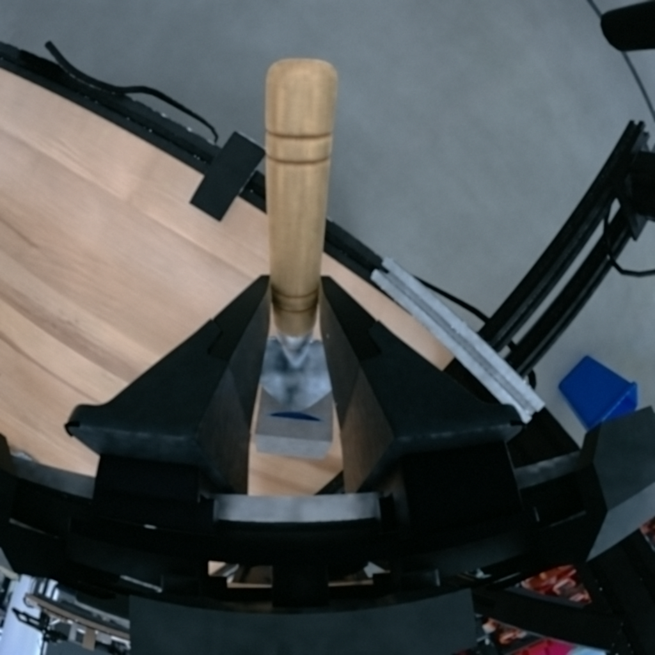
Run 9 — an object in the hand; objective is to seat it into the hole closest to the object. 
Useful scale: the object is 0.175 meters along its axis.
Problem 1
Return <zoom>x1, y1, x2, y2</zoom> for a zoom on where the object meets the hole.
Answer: <zoom>220, 300, 390, 470</zoom>
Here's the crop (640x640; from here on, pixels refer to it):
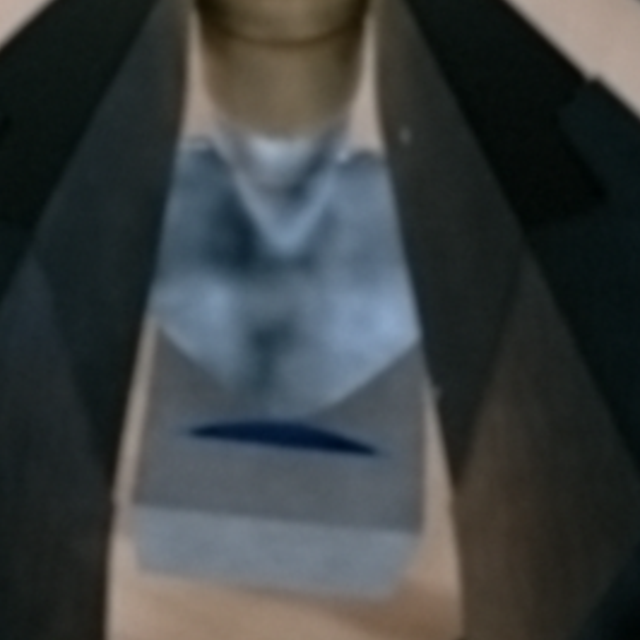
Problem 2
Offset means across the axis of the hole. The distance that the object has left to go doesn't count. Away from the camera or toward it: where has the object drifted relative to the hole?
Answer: Toward it
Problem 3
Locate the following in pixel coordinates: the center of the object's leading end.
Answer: (287, 416)
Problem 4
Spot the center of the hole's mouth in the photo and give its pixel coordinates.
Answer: (283, 435)
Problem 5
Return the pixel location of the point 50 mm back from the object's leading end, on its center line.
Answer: (285, 246)
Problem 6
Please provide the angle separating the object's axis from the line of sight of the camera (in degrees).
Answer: 25°
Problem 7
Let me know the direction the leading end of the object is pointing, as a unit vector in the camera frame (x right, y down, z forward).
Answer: [-0.08, 0.64, 0.76]
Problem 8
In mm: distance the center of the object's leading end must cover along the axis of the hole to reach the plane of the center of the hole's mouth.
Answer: 14.3 mm
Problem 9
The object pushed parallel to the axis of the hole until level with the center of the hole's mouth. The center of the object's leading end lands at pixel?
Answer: (280, 451)
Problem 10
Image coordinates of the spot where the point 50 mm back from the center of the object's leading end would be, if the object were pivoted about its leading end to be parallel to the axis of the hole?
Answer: (320, 250)
